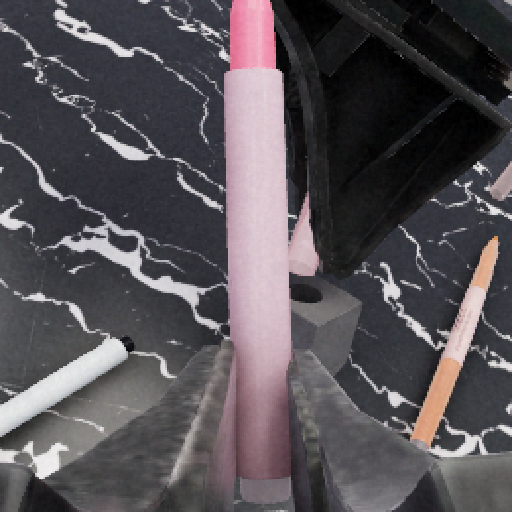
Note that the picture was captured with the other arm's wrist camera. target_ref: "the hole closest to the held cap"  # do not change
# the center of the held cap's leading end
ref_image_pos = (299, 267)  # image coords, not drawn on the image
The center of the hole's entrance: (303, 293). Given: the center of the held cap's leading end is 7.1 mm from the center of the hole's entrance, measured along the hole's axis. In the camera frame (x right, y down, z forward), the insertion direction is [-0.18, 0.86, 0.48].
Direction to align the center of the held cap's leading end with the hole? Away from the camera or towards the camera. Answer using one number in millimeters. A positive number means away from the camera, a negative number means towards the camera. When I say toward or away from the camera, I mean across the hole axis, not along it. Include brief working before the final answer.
Leading end at (299, 267), hole at (303, 293)
Gap along the axis ≈ 7.1 mm
Pushed straight in, it lands at (295, 284)
Its miss has a component of 6.7 px away from the camera
Scale that way ≈ 1.4 px/mm
Offset = 6.7 / 1.4 = 4.8 mm
=> -4.8
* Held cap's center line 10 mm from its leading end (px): (307, 243)
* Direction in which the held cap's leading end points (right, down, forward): [-0.30, 0.85, 0.43]
